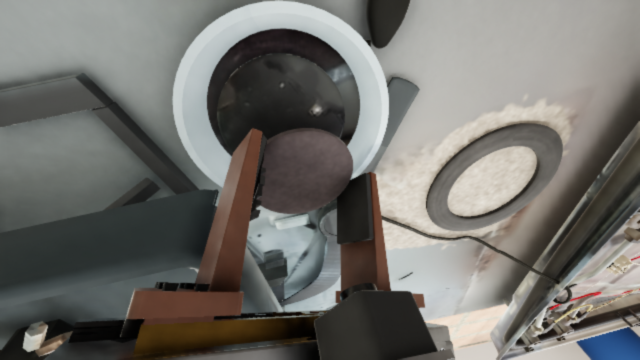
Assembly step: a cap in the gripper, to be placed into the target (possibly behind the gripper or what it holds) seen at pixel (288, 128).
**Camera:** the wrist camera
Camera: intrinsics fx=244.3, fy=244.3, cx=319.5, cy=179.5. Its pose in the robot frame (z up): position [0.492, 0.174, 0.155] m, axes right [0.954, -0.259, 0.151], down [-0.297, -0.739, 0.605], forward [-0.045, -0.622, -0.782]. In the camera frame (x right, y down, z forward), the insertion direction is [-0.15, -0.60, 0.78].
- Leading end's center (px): (300, 173)
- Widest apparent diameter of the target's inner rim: 200 px
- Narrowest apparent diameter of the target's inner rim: 186 px
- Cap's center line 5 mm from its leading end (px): (302, 179)
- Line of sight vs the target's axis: 26°
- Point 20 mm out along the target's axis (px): (290, 147)
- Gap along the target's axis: 14 mm
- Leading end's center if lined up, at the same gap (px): (290, 141)
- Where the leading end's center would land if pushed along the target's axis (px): (298, 159)
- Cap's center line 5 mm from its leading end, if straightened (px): (301, 179)

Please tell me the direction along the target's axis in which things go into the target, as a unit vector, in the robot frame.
[0.00, 0.00, -1.00]

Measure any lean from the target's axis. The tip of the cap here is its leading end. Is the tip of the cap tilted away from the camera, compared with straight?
No

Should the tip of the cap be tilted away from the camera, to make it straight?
Yes

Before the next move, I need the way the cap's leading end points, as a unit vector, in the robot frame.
[-0.07, 0.12, -0.99]

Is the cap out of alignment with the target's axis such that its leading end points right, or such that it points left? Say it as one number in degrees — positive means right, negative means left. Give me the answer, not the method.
-5

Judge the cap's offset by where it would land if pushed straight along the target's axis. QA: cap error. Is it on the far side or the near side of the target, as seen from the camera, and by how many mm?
Far side, 20 mm

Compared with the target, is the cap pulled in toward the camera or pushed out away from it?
Pushed out

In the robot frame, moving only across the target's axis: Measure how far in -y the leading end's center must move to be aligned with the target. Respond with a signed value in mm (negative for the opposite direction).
-21

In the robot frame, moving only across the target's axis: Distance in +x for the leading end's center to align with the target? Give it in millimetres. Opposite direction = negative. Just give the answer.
1

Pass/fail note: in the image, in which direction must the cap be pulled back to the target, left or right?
Left
